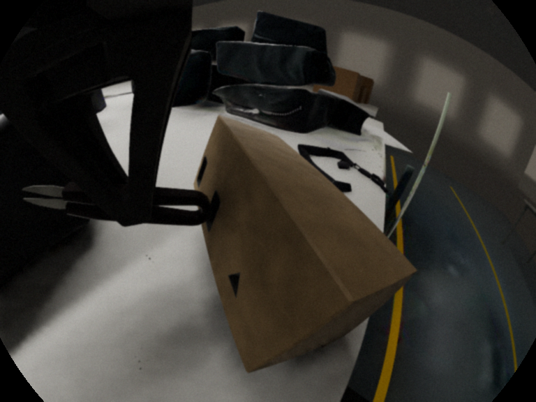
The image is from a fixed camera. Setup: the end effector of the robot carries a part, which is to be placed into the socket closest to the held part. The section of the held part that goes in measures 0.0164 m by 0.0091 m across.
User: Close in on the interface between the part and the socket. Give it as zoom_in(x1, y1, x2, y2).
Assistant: zoom_in(130, 150, 250, 270)
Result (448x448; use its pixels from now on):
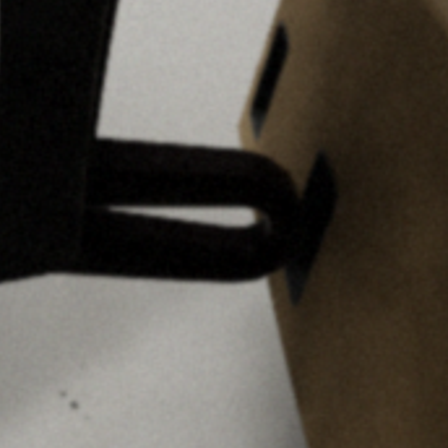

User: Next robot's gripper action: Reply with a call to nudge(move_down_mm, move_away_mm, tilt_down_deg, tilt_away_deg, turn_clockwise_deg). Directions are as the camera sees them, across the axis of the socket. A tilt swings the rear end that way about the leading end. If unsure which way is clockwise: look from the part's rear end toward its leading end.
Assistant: nudge(0.8, 2.8, -4, -8, 1)

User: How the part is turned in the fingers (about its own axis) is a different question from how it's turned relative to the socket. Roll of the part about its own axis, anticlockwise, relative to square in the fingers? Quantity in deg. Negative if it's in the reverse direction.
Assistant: -1

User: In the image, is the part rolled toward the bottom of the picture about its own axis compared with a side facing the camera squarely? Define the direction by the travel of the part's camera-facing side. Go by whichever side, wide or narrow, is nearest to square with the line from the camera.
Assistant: Yes

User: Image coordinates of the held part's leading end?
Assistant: [301, 221]

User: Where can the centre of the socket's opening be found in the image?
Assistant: [307, 228]

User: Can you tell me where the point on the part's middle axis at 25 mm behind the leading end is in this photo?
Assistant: [107, 208]

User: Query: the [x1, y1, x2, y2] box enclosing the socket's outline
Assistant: [281, 147, 338, 308]

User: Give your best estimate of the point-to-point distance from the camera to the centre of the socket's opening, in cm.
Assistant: 10.4 cm

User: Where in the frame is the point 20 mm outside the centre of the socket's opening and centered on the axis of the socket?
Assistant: [159, 207]

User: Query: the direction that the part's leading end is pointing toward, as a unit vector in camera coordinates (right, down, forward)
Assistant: [0.90, 0.07, 0.43]

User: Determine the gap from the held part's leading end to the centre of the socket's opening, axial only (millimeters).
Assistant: 1.9 mm

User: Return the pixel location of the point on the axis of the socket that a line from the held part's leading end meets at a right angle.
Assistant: [294, 226]

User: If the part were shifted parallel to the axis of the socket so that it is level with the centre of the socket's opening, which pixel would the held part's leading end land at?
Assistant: [314, 223]
